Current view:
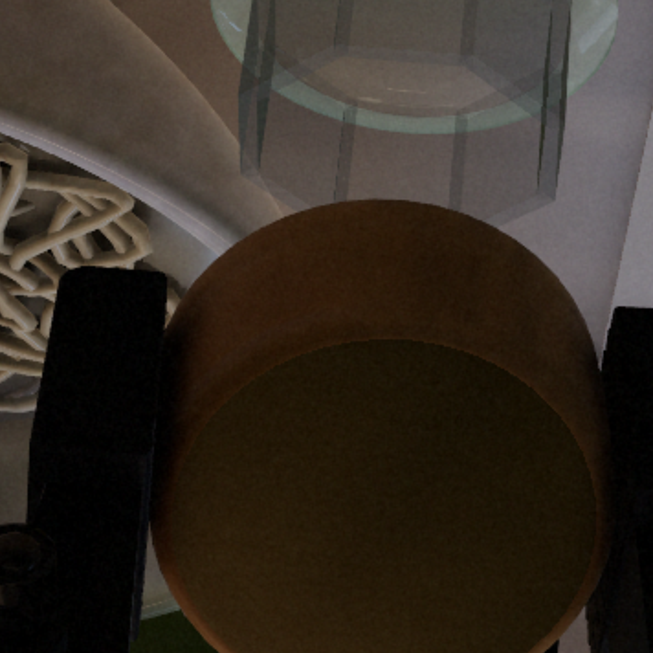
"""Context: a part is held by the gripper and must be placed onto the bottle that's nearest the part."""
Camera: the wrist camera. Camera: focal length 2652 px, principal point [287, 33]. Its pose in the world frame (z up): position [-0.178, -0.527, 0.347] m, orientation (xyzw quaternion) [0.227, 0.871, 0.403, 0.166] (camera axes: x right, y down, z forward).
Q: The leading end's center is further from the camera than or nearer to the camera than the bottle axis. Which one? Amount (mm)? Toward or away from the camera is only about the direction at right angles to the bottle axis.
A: 0.3 mm further
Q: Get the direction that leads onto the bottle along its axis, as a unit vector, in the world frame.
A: [0.00, 0.00, -1.00]
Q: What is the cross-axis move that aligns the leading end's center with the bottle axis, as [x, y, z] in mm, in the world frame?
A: [-0.1, -0.3, 0.0]
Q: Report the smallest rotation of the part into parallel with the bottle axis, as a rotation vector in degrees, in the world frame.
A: [-21, 20, 0]
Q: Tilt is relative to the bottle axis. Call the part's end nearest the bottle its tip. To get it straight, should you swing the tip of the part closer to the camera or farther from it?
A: closer
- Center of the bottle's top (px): [399, 149]
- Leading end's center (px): [375, 397]
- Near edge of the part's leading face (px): [384, 195]
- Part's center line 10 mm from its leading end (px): [380, 473]
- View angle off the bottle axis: 54°
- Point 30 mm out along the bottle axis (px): [364, 503]
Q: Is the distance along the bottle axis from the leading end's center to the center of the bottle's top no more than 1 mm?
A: No
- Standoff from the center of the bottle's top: 21.4 mm
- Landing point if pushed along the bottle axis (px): [399, 151]
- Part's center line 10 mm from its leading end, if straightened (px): [363, 524]
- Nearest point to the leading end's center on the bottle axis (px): [374, 394]
